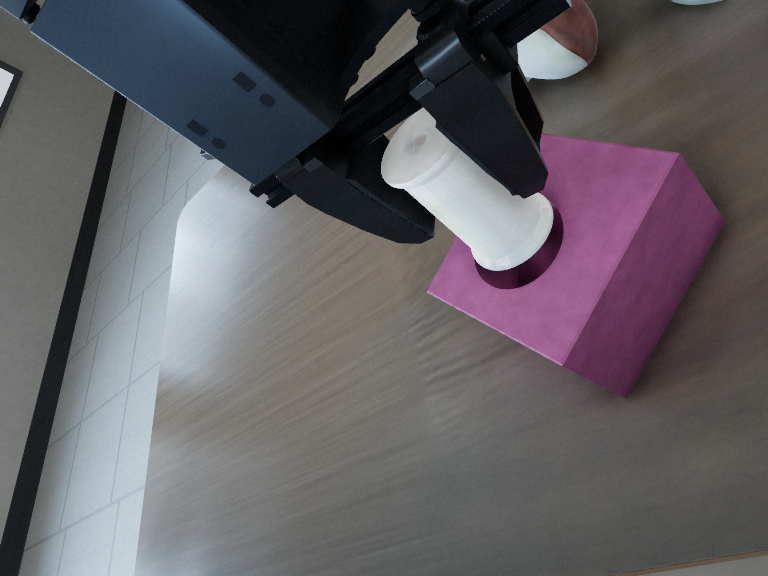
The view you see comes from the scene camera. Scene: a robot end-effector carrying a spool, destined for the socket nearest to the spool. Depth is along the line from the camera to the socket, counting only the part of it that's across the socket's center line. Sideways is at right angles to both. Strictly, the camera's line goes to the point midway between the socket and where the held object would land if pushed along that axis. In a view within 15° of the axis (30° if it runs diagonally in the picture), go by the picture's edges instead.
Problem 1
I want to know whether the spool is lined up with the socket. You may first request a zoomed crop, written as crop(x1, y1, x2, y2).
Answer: crop(350, 100, 630, 380)
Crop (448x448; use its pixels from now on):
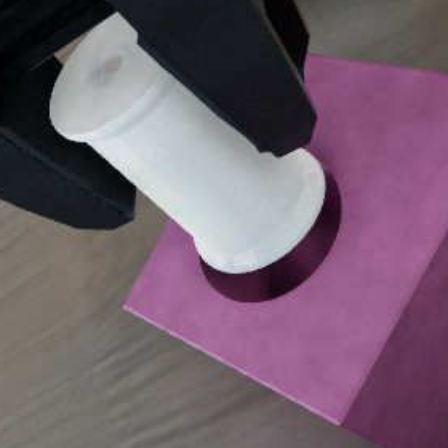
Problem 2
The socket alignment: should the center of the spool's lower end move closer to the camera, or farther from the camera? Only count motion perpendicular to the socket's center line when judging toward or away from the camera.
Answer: closer
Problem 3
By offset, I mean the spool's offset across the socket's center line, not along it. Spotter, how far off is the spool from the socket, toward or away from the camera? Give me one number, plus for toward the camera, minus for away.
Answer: -2.1 mm
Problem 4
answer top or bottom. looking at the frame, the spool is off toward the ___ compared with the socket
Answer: top
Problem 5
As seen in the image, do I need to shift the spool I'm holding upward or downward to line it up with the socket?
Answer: downward
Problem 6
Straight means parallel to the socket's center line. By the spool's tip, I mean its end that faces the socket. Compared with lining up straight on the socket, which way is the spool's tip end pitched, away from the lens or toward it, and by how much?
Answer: Toward the lens, 6°
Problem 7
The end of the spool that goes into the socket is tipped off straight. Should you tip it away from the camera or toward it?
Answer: away
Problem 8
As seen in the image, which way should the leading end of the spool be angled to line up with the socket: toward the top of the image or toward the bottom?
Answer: top
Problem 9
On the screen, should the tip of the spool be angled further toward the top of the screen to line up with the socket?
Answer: Yes
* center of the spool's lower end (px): (258,210)
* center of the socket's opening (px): (265,226)
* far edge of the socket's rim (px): (219,192)
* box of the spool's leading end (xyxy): [198, 149, 325, 273]
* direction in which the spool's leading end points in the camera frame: [0.67, 0.47, 0.58]
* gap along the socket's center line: 2.5 mm
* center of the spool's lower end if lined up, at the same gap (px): (259,222)
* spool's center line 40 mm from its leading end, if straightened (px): (136,118)
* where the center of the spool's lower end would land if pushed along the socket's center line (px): (265,215)
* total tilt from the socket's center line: 9°
